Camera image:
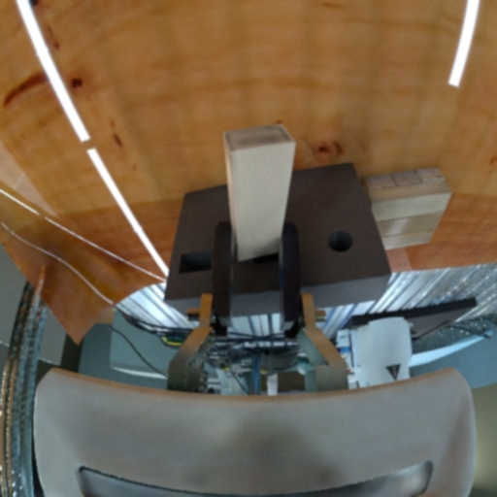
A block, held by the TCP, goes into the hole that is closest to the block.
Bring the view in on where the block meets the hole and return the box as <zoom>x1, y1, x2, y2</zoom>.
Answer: <zoom>120, 70, 350, 300</zoom>
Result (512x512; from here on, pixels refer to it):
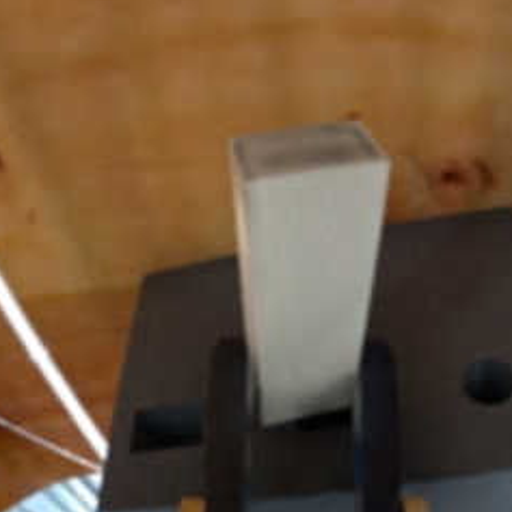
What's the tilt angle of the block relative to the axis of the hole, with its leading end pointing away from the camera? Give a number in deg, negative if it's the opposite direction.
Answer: 6
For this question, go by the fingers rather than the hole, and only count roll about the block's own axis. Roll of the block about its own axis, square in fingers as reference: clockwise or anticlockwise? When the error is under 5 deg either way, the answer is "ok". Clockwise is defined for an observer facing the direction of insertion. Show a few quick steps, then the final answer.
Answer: Across its leading end, its midline runs from (256, 403) to (343, 383)
Square in the fingers, that would run from (254, 393) to (345, 392)
So it's rolled about 14° anticlockwise
So: anticlockwise
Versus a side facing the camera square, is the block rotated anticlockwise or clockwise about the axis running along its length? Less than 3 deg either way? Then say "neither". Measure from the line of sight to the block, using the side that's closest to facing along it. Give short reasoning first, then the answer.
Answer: Across its leading end, its midline runs from (256, 403) to (343, 383)
Square to the camera, that would run from (255, 391) to (345, 394)
So it's rolled about 18° anticlockwise
So: anticlockwise
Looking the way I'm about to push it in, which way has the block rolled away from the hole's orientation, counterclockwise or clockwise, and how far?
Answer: Counterclockwise, 16°.
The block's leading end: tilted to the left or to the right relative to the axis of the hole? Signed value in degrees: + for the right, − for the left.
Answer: -14
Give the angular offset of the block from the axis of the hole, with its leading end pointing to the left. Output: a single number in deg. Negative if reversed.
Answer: 14
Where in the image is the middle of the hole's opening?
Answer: (321, 405)
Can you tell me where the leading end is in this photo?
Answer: (300, 393)
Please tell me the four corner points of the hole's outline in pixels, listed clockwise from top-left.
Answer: (278, 389), (363, 376), (367, 423), (277, 435)
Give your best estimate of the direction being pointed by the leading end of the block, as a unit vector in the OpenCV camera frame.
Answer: [0.00, 0.54, 0.84]
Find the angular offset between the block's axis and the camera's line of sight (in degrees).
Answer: 33 deg
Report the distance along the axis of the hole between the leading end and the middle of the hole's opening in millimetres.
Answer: 8.5 mm
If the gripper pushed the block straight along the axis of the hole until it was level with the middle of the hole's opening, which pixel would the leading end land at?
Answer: (307, 410)
